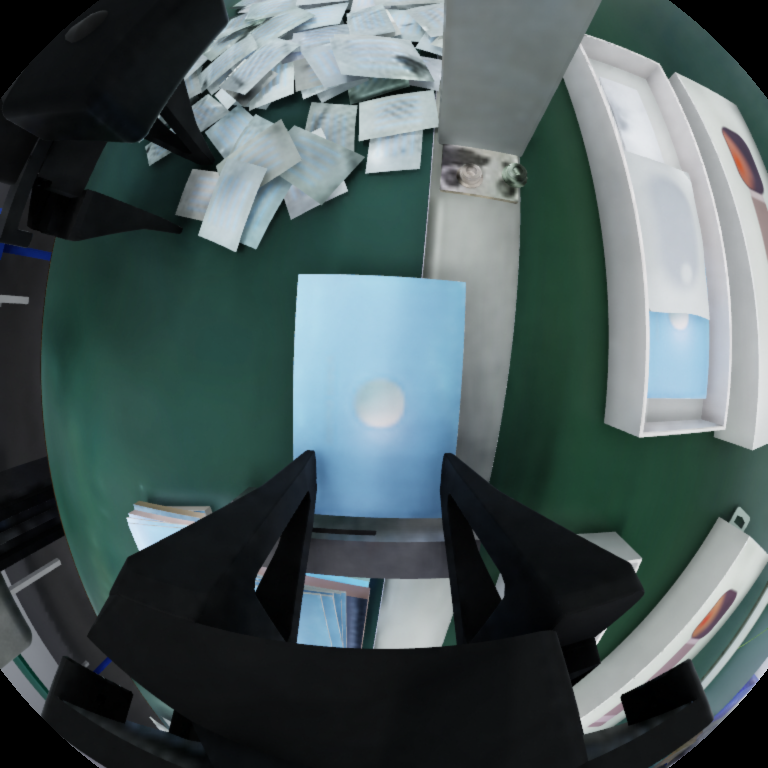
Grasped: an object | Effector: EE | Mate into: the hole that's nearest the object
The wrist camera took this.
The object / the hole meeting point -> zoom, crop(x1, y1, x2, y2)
crop(100, 200, 560, 660)
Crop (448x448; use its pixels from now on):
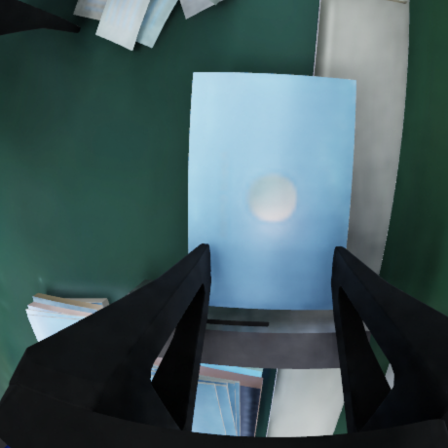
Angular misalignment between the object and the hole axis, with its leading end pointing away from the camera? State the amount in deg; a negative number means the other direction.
1
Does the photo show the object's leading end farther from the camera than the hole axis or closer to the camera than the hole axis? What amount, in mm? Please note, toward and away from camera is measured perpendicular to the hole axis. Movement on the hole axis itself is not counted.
7 mm closer
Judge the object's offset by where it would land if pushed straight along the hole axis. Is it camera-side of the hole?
Yes.
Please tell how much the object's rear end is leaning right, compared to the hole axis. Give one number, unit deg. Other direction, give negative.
5
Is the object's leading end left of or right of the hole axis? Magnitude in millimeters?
28 mm right
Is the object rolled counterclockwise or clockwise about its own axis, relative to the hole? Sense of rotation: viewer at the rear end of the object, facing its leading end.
counterclockwise
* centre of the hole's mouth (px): (195, 320)
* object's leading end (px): (264, 308)
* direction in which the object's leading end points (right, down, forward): [-0.05, 0.99, 0.10]
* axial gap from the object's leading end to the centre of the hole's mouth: 7 mm
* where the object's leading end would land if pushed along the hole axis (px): (265, 323)
